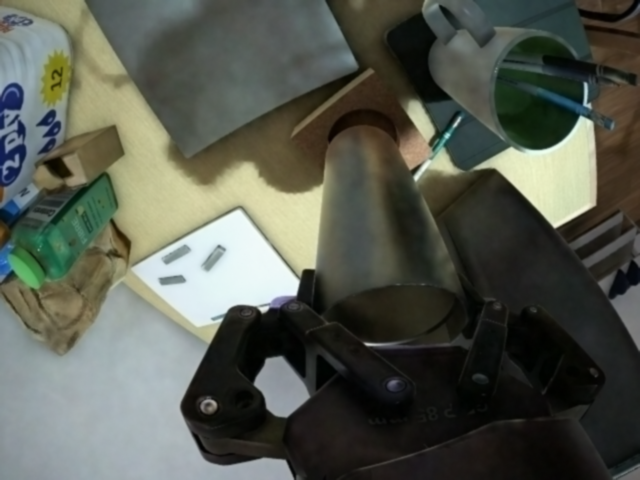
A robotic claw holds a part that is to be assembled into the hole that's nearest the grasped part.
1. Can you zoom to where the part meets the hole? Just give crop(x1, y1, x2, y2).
crop(190, 40, 540, 390)
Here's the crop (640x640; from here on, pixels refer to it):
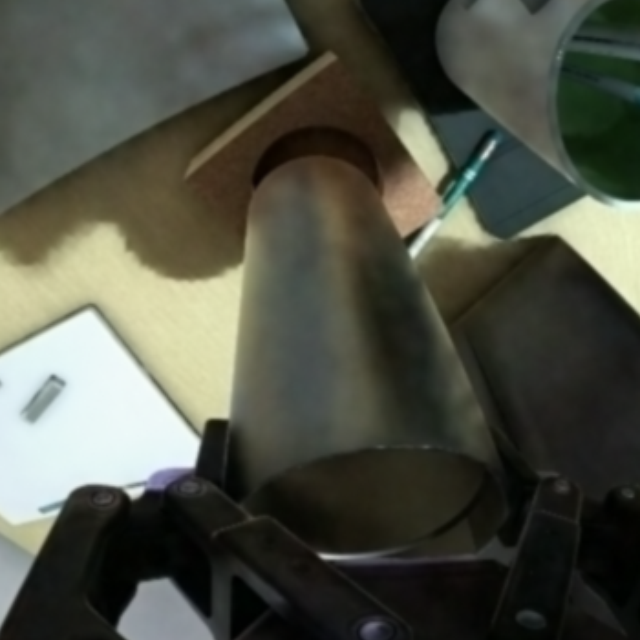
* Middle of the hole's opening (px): (318, 189)
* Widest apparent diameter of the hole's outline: 132 px
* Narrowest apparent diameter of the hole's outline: 121 px
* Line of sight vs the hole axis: 22 deg
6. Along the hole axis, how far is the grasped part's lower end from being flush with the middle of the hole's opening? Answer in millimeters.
Can't tell exactly from this far: probably 13 to 44 mm. A closer look would help.
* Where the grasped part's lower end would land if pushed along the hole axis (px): (312, 202)
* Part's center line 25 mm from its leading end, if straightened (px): (319, 238)
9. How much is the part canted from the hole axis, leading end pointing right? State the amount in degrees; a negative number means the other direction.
0
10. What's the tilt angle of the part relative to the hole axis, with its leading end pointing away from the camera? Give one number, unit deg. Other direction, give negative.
-2
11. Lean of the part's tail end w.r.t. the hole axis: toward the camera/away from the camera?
Away
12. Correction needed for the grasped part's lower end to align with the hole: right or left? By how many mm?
Right, 5 mm
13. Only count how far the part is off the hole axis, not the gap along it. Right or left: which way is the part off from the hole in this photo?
It's off to the left.
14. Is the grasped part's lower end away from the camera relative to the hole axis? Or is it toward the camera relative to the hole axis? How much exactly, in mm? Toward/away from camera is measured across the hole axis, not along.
Away, 7 mm
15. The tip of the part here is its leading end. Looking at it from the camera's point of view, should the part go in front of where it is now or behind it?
front
